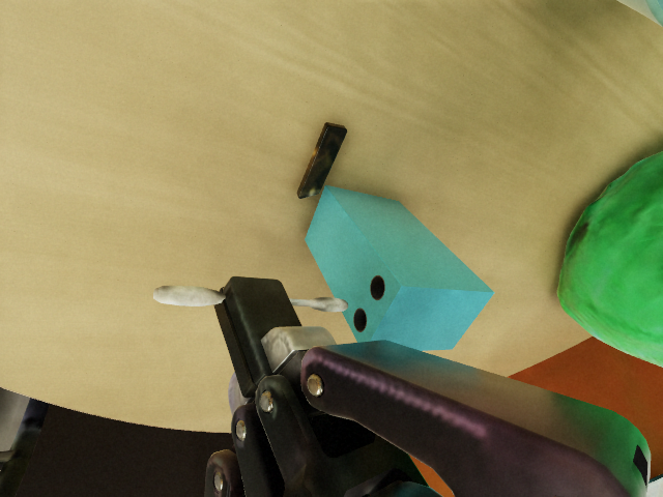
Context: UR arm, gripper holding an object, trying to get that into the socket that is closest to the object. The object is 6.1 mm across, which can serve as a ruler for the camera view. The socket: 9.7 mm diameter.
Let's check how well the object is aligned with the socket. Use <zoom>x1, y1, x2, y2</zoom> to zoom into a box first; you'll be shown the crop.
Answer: <zoom>280, 260, 390, 370</zoom>
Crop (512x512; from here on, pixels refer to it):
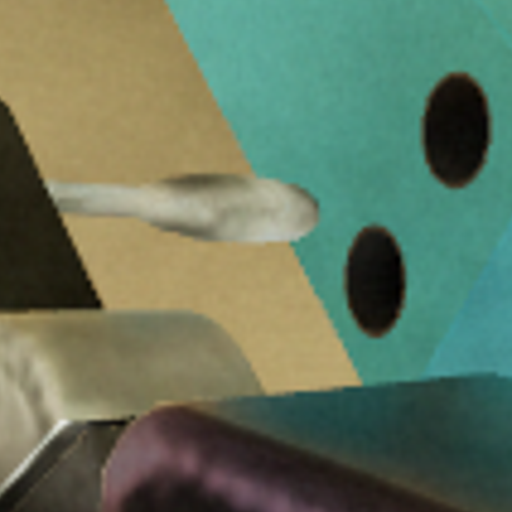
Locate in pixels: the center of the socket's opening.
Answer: (374, 280)
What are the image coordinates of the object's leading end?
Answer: (312, 213)
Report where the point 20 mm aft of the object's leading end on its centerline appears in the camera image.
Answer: (156, 203)
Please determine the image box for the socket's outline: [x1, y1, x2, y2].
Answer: [347, 229, 403, 332]
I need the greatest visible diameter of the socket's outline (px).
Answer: 103 px
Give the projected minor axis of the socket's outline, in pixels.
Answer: 56 px
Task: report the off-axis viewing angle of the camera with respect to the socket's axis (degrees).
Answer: 56.2°
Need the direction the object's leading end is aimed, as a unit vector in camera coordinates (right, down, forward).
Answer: [0.72, 0.16, 0.68]
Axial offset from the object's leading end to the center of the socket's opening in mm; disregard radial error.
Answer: 6.2 mm
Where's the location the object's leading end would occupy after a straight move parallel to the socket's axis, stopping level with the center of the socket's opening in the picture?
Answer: (365, 214)
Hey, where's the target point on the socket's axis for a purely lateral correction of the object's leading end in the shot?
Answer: (320, 280)
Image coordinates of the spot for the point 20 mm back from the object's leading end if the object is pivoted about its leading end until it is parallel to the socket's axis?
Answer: (124, 207)
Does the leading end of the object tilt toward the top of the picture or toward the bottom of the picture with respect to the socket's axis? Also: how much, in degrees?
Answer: down, 0.8°
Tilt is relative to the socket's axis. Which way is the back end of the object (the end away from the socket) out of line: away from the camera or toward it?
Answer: Toward it
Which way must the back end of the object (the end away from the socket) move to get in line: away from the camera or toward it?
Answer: Away from the camera
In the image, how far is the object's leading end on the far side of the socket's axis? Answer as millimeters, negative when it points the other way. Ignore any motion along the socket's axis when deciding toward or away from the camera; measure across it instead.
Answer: 1.7
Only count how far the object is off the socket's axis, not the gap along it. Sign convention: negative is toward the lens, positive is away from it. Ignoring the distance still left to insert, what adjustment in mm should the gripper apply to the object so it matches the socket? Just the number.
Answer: -1.7
